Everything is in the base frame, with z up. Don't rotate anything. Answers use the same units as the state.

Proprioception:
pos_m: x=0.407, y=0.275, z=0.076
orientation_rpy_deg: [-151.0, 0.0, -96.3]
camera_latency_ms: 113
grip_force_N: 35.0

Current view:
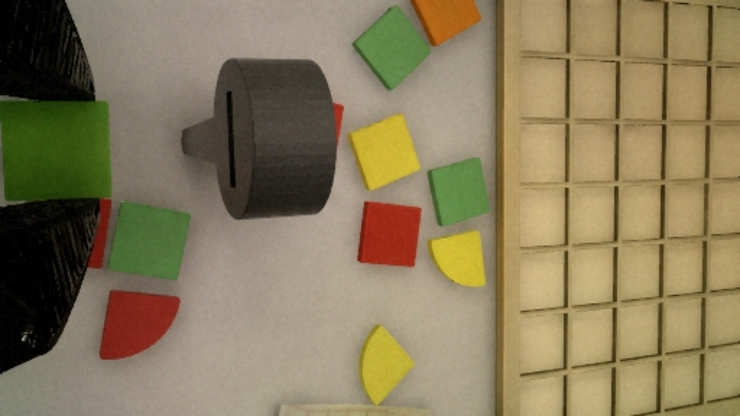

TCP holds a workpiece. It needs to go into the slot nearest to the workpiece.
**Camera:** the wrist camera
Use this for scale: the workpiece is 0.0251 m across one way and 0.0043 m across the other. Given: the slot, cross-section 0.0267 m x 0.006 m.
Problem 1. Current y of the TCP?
0.275 m

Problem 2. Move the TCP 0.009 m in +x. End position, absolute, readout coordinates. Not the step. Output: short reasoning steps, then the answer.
Now at x=0.407, y=0.275, z=0.076
Move by x=0.009, y=0.000, z=0.000
x: 0.407 + 0.009 = 0.416
y: 0.275 + 0.000 = 0.275
z: 0.076 + 0.000 = 0.076
Answer: x=0.416, y=0.275, z=0.076
